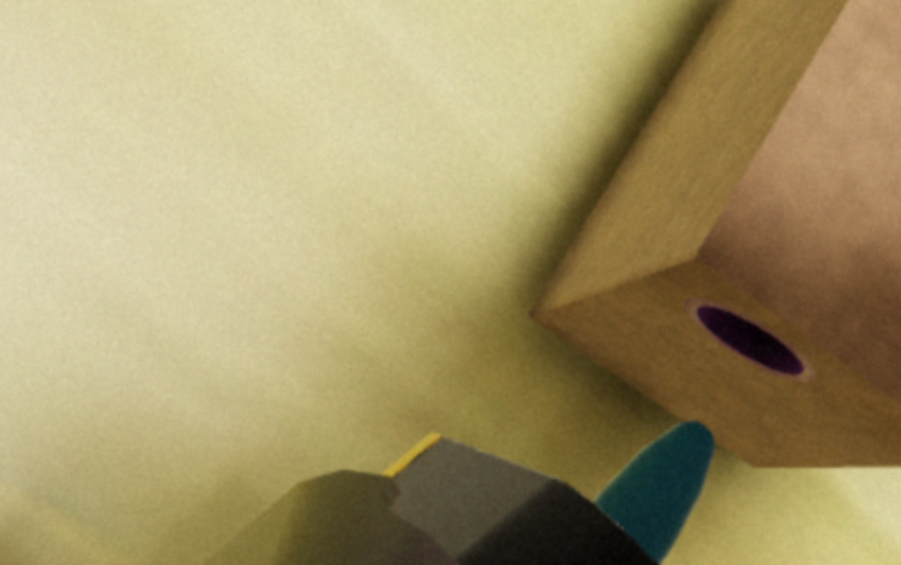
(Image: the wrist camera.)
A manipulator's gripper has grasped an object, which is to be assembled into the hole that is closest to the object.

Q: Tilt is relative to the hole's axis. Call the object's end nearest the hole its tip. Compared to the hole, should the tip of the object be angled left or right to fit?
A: Left.

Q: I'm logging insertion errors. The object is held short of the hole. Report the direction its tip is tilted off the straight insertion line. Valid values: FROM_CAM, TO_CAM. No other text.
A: FROM_CAM

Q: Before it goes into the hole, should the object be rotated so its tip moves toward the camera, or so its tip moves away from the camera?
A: It should be rotated so its tip moves toward the camera.

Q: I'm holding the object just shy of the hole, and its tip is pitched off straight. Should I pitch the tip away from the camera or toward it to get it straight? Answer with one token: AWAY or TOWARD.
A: TOWARD
